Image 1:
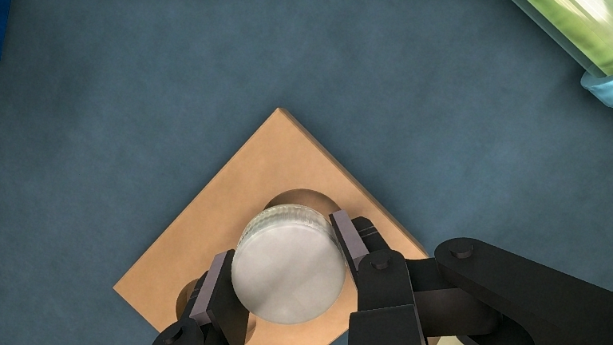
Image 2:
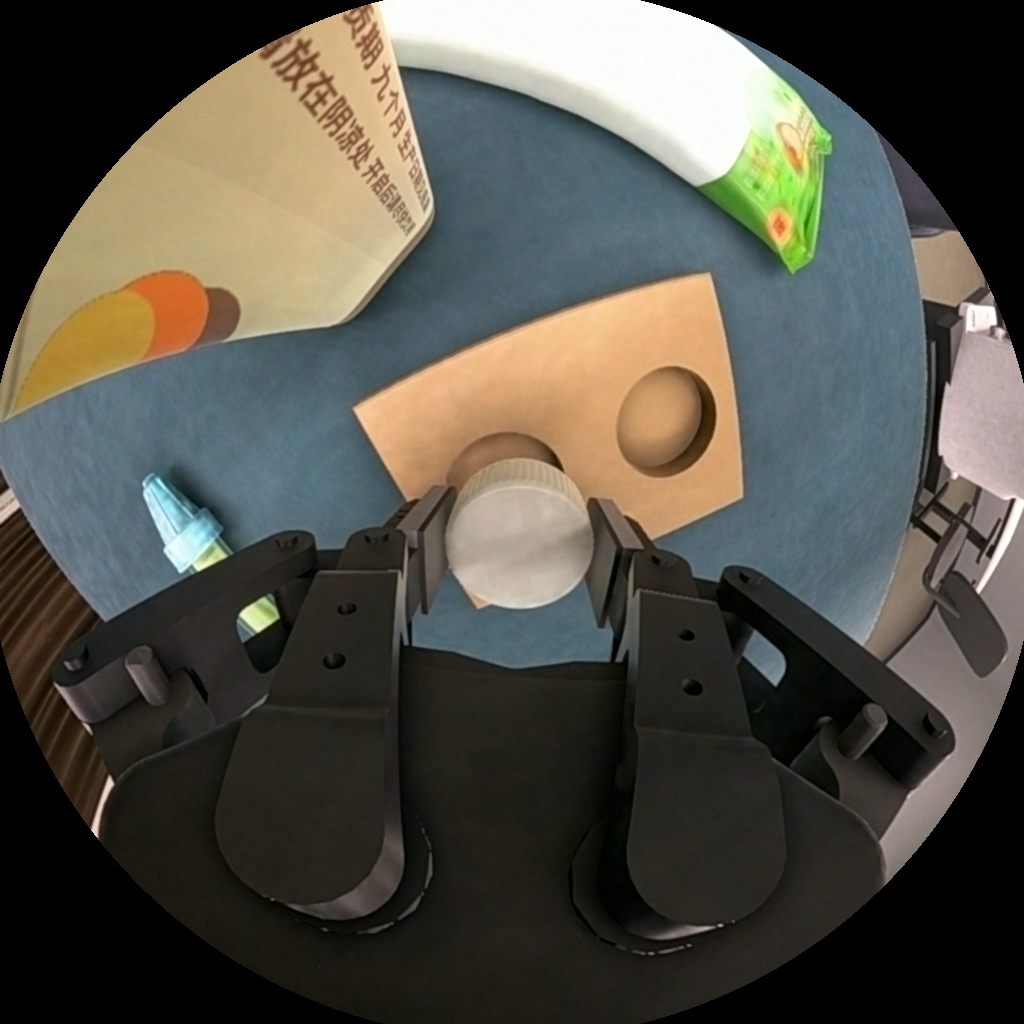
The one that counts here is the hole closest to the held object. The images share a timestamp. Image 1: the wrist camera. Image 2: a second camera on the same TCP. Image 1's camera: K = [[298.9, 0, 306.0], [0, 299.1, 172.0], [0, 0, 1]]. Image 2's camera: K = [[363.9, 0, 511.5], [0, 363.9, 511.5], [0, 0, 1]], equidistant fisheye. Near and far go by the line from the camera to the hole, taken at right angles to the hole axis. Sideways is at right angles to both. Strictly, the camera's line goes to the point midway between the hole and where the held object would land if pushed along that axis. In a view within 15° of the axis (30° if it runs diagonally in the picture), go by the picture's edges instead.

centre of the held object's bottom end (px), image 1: x=289, y=251
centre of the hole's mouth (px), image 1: x=302, y=233
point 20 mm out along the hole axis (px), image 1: x=295, y=252
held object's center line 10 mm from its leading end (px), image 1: x=289, y=264
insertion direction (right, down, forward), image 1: [0.13, -0.17, 0.98]
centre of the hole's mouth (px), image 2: x=506, y=490
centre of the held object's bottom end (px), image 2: x=520, y=521
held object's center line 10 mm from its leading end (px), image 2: x=519, y=537
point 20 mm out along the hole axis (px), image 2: x=512, y=519
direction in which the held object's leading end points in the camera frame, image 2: [0.04, -0.41, 0.91]
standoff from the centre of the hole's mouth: 19.9 mm
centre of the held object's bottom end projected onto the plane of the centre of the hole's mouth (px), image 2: x=512, y=492
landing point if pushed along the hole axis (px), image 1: x=297, y=233
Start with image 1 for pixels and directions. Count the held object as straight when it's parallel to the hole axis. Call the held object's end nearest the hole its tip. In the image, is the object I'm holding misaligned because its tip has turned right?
No
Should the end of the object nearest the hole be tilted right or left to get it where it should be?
right
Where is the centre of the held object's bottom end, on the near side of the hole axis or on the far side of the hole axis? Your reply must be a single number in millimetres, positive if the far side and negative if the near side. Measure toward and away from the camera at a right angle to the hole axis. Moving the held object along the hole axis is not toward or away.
1.0
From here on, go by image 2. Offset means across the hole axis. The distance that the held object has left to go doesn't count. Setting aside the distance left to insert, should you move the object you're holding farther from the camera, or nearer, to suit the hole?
Nearer
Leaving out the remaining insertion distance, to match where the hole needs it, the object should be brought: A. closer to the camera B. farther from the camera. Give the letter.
A
